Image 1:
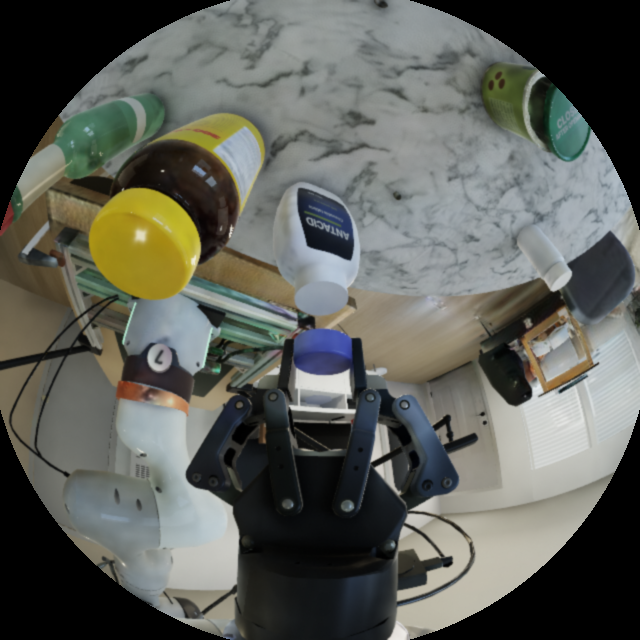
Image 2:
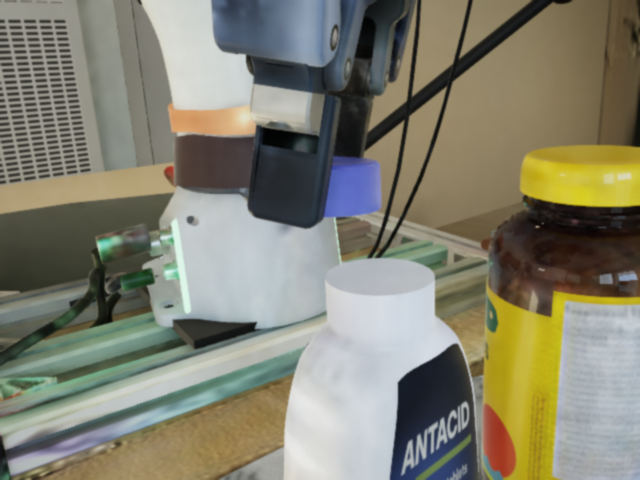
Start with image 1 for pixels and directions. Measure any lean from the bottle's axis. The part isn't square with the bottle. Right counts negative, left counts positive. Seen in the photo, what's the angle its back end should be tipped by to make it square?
-5°
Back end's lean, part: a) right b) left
b
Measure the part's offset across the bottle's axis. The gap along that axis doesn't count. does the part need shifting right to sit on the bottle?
yes
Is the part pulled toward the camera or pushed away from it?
pushed
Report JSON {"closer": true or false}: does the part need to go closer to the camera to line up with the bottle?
{"closer": true}
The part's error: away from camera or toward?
Away from the camera.
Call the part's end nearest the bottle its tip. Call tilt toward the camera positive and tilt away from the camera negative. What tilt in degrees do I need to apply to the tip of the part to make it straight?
+2°
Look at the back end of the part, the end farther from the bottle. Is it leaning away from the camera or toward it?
Toward it
